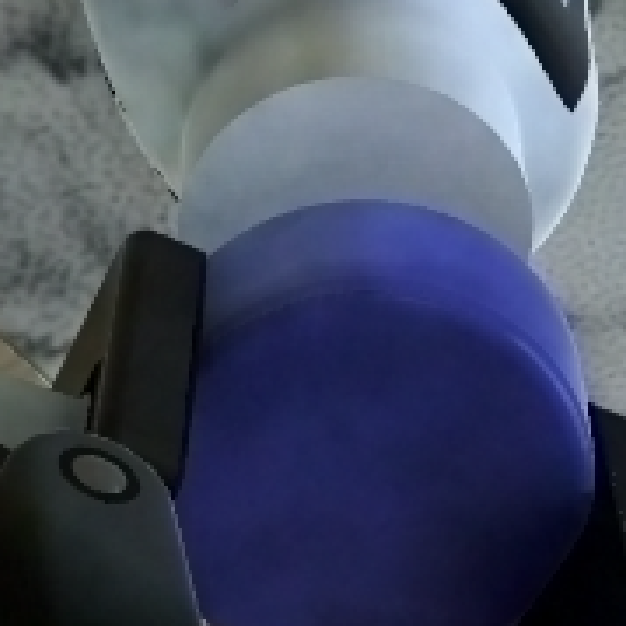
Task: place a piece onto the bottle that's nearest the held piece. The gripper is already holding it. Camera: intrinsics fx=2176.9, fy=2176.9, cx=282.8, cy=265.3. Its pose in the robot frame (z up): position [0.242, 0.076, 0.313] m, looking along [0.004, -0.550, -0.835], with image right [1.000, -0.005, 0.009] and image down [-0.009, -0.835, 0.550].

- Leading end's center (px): (361, 401)
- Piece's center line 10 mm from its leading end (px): (364, 461)
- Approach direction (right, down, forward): [-0.01, -0.55, 0.84]
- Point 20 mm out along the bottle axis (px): (363, 356)
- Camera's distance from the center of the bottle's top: 21.3 cm
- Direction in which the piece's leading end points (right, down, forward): [0.01, -0.46, 0.89]
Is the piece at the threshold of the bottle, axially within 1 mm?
No
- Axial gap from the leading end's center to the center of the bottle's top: 24 mm
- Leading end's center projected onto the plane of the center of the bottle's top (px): (351, 253)
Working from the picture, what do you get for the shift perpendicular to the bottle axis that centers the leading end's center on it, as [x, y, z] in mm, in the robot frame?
[0.3, 1.8, 0.0]
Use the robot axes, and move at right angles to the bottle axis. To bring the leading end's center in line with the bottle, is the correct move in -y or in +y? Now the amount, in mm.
+y, 2 mm
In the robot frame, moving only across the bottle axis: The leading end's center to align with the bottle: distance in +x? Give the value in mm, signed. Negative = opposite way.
0
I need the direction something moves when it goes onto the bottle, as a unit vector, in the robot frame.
[0.00, 0.00, -1.00]
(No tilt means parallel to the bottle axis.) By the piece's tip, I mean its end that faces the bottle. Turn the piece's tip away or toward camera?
toward
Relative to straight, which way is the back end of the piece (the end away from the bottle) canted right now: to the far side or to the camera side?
Camera side
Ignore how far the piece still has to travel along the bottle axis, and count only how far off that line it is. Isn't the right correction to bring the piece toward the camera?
Yes
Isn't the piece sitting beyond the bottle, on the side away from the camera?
Yes
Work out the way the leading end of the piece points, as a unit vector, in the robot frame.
[0.01, -0.11, -0.99]
